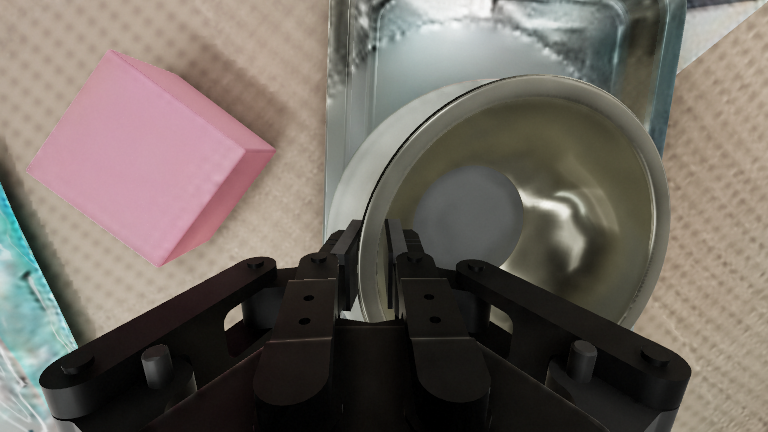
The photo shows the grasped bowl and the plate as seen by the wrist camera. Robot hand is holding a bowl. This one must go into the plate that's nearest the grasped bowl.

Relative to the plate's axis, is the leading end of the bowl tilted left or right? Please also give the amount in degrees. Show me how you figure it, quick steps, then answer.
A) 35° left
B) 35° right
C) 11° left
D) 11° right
Leading end at (468, 224)
50 mm back along its center line: (523, 255)
If it were straight, that would be at (501, 249)
The difference has a component of 24.0 px right
At about 2.48 px/mm, that's 24.0 / 2.48 = 9.7 mm
Its rear end leans asin(9.7 / 50) = 11° that way, so its leading end points left
=> C
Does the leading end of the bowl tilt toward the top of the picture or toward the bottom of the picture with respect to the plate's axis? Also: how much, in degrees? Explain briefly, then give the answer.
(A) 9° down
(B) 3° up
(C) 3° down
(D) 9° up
Leading end at (468, 224)
50 mm back along its center line: (523, 255)
If it were straight, that would be at (501, 249)
The difference has a component of 7.3 px toward the bottom of the picture
At about 2.43 px/mm, that's 7.3 / 2.43 = 3.0 mm
Its rear end leans asin(3.0 / 50) = 3° that way, so its leading end points toward the top of the picture
=> B
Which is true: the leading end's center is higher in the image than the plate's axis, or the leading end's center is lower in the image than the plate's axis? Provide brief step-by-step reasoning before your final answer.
Leading end at (468, 224), plate at (487, 246)
Gap along the axis ≈ 13.6 mm
Pushed straight in, it lands at (462, 219)
Its miss has a component of 27.1 px toward the top of the picture
Scale that way ≈ 1.72 px/mm
Offset = 27.1 / 1.72 = 15.8 mm
=> Higher
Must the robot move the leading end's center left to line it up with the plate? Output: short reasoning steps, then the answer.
Leading end at (468, 224), plate at (487, 246)
Gap along the axis ≈ 13.6 mm
Pushed straight in, it lands at (462, 219)
Its miss has a component of 25.7 px left
Scale that way ≈ 1.74 px/mm
Offset = 25.7 / 1.74 = 14.8 mm
=> No
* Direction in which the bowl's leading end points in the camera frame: [-0.22, -0.23, 0.95]
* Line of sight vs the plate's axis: 22°
